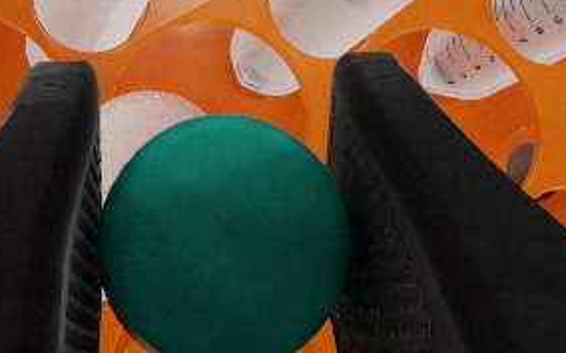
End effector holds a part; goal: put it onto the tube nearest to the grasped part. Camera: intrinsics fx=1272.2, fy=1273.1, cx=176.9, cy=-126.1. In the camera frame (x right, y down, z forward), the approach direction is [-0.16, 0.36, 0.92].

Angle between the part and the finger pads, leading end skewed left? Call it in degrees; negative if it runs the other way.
0
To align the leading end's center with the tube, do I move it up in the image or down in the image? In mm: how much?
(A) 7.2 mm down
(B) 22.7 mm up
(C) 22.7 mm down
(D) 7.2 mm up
D
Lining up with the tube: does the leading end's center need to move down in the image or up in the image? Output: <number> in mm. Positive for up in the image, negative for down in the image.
7.2
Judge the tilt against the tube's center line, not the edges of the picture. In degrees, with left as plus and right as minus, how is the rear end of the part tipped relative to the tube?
+8°
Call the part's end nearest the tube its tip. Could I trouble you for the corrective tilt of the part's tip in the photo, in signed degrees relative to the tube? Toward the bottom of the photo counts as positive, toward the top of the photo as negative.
+3°
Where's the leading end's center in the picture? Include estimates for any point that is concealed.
(219, 245)
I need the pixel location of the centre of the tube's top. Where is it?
(150, 176)
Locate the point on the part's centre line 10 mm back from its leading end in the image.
(225, 239)
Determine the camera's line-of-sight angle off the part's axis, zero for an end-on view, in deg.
4°
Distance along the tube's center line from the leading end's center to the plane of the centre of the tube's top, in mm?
Hard to tell from nearly end-on: probably 3 to 16 mm. A side view would help.
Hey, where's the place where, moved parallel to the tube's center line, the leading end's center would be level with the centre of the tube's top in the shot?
(198, 254)
